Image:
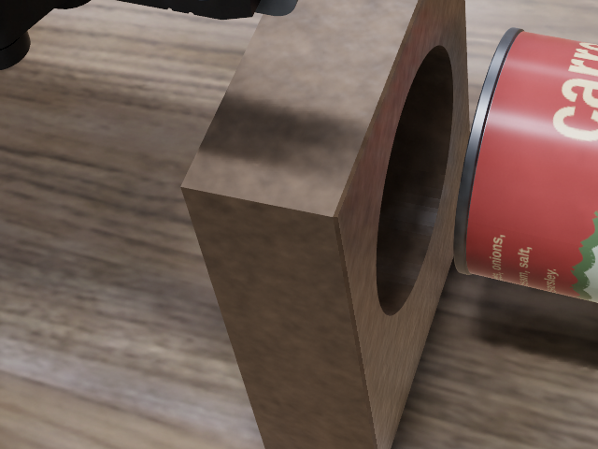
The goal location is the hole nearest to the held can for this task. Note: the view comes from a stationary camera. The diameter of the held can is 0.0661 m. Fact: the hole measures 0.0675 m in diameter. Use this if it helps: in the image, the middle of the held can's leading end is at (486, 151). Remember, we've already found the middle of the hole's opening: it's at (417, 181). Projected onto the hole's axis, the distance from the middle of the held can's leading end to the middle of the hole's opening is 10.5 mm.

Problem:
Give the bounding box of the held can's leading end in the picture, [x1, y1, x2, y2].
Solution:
[452, 26, 517, 272]
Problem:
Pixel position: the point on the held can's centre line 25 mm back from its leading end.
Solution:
(580, 170)
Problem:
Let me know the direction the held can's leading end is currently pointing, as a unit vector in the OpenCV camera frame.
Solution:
[-0.94, -0.22, 0.27]
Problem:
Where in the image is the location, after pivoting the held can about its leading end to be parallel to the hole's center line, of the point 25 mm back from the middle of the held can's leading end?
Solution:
(580, 167)
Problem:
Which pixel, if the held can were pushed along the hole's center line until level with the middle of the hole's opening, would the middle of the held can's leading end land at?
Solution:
(448, 144)
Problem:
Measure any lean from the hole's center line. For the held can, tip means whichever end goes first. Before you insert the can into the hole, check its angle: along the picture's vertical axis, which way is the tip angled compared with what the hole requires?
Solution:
Up
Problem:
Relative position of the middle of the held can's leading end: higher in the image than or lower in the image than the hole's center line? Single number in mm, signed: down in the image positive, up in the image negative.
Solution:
-11
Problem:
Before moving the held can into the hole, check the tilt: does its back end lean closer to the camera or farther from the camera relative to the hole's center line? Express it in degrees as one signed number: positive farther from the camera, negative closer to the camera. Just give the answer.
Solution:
1
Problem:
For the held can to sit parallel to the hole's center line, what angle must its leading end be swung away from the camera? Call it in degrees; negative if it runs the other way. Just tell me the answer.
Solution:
1
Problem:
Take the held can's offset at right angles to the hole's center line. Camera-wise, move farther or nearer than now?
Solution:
Nearer
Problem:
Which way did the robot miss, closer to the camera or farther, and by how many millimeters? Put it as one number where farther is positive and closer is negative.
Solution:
+30 mm
